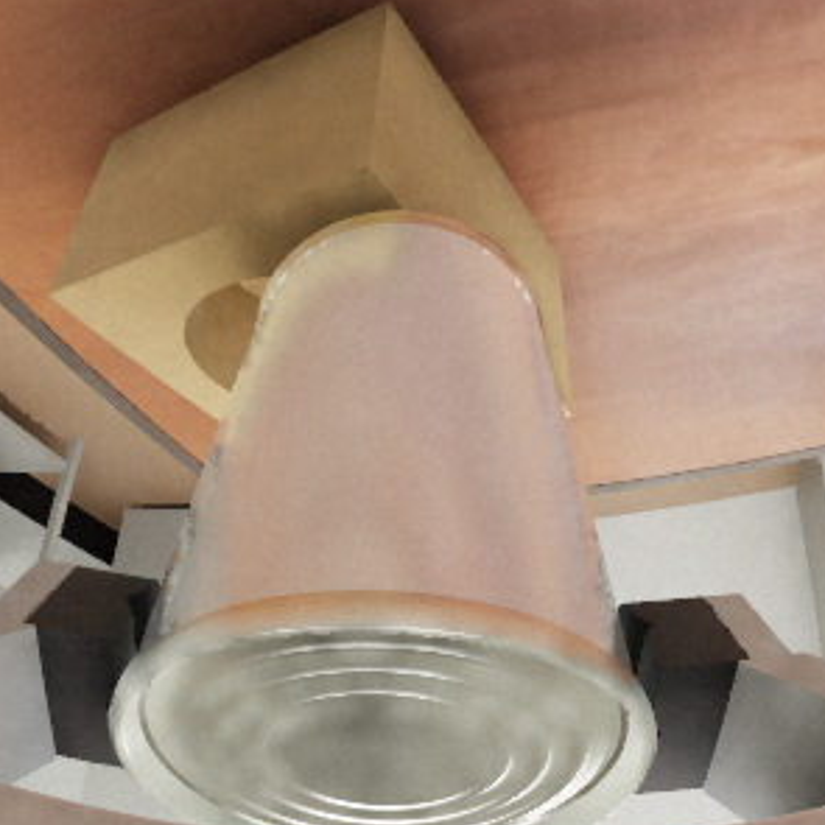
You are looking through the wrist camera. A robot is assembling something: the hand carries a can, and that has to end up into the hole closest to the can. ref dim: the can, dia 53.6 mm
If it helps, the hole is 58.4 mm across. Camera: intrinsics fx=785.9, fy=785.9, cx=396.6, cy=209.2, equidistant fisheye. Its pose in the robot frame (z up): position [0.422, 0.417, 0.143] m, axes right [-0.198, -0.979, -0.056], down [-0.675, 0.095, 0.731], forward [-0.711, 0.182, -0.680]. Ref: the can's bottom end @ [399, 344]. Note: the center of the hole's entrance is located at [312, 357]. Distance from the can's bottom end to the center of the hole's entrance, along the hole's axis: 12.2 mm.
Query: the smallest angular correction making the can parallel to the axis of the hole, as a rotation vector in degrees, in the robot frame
[-7, -26, 0]
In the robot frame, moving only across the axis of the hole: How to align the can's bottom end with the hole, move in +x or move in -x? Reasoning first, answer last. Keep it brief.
Move right ≈ -17.3 mm, along [-0.30, -0.95, 0.00]
Move away from the camera ≈ 27.7 mm, along [-0.95, 0.30, 0.00]
x: -17.3 × -0.3 + 27.7 × -0.95 = -21.1 mm
Final answer: -x
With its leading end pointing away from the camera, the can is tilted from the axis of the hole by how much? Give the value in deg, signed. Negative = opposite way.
27
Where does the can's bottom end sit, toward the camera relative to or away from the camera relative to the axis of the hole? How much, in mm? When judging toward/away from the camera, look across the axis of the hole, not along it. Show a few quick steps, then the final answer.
Leading end at [399, 344], hole at [312, 357]
Gap along the axis ≈ 12.2 mm
Pushed straight in, it lands at [402, 292]
Its miss has a component of 73.9 px toward the camera
Scale that way ≈ 2.67 px/mm
Offset = 73.9 / 2.67 = 27.7 mm
Final answer: Toward, 27.7 mm
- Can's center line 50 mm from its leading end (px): [391, 530]
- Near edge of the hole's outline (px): [314, 277]
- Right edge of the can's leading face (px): [540, 359]
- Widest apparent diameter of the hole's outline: 262 px
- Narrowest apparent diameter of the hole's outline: 137 px
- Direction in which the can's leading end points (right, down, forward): [0.02, -0.34, 0.94]
